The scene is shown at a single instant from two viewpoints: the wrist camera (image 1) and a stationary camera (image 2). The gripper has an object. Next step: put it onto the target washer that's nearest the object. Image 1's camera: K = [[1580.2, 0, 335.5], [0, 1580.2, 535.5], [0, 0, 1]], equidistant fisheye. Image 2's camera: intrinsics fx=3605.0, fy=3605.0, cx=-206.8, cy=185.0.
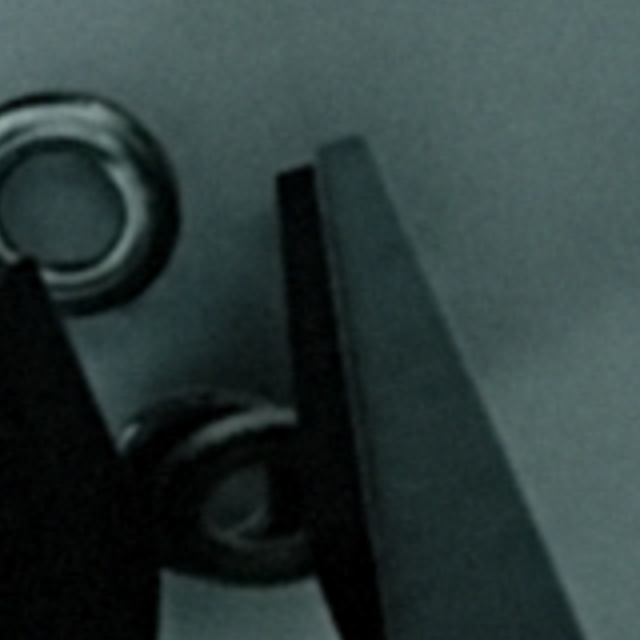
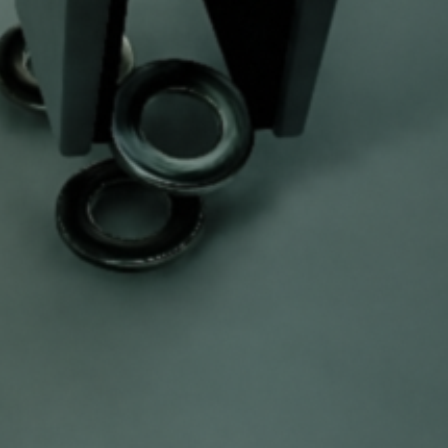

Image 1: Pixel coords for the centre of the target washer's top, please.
[209, 493]
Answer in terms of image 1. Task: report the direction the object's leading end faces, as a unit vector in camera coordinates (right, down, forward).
[-0.14, -0.74, 0.66]
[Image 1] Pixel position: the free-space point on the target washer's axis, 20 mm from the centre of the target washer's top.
[187, 633]
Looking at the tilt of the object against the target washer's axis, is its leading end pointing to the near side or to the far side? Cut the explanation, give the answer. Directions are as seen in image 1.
Near side
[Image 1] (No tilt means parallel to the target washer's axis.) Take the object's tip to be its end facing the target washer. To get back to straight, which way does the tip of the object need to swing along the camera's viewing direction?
Away from the camera
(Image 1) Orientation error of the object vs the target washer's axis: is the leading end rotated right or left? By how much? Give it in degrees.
11.3° left
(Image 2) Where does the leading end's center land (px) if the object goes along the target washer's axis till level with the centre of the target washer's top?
[176, 178]
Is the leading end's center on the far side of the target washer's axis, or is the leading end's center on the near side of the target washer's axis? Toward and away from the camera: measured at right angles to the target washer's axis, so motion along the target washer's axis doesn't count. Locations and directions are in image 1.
Near side
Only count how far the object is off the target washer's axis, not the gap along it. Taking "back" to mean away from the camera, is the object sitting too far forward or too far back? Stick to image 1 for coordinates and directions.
too far forward
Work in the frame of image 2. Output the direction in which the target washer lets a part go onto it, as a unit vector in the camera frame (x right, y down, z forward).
[0.05, 0.68, 0.73]
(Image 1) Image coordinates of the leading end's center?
[266, 495]
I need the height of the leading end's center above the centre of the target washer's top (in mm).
9
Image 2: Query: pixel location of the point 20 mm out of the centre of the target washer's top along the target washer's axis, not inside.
[132, 101]
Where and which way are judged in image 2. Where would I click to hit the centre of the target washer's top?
[130, 208]
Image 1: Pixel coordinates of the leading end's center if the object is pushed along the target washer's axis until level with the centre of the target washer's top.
[272, 436]
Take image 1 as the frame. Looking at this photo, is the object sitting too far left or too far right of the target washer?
It's sitting too far right.
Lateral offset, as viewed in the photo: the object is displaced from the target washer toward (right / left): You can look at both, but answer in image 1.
Right
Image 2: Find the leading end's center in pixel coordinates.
[178, 130]
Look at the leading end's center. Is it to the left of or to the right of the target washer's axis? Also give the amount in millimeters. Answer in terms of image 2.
6 mm right
